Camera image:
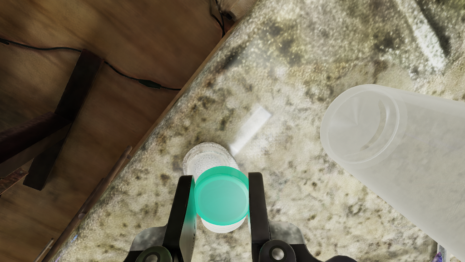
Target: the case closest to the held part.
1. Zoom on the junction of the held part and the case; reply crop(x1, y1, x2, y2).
crop(160, 120, 280, 240)
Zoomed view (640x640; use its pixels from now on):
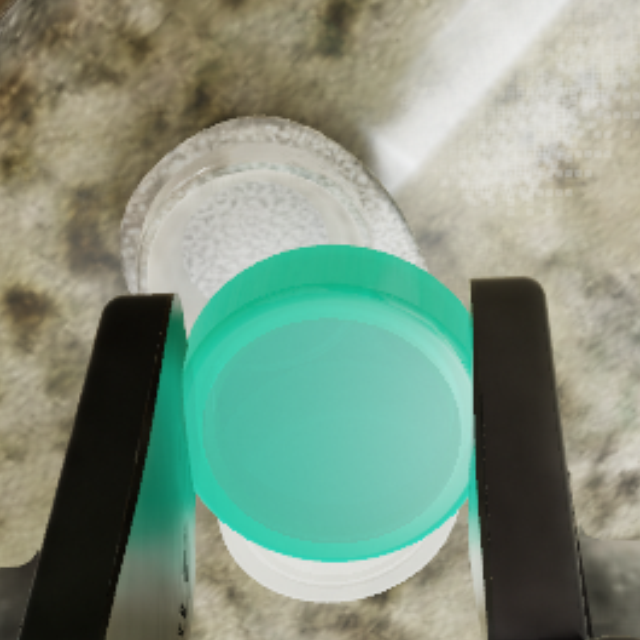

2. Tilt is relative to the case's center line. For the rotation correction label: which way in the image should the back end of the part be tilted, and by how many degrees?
Right, 9°

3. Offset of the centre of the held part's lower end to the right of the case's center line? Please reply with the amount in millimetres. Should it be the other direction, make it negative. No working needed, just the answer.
7

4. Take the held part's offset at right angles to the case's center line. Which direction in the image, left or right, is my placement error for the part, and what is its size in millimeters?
Right, 7 mm

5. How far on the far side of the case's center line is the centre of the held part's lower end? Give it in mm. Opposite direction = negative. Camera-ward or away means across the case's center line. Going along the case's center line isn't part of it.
2

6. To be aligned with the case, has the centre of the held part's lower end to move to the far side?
No

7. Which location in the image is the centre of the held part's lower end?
(336, 384)

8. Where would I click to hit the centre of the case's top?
(258, 270)

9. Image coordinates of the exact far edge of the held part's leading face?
(352, 515)

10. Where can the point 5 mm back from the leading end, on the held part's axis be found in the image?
(333, 412)

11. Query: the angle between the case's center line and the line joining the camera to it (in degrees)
29

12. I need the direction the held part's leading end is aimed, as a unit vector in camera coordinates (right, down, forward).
[0.01, -0.30, 0.96]

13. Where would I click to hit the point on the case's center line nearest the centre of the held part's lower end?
(269, 380)

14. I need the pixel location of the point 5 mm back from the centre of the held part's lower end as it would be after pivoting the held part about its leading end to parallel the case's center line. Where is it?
(341, 413)
